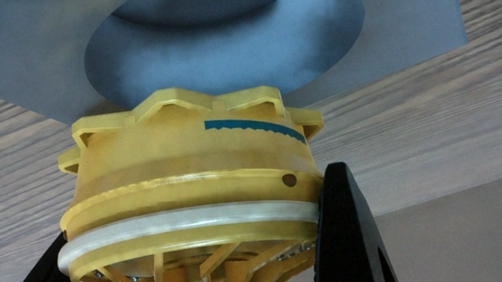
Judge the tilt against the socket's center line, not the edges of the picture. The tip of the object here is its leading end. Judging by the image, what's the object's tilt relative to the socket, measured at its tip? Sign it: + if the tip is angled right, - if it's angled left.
4°
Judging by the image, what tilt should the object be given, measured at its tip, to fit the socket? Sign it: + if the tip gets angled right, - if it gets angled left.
-4°
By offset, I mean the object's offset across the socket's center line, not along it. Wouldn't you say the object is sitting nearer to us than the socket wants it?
No
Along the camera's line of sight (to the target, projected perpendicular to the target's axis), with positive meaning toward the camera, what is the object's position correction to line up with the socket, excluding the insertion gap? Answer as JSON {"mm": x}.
{"mm": 10}
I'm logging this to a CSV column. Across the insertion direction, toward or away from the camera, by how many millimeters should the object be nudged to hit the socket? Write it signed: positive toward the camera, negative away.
10
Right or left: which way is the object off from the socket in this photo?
It's off to the left.
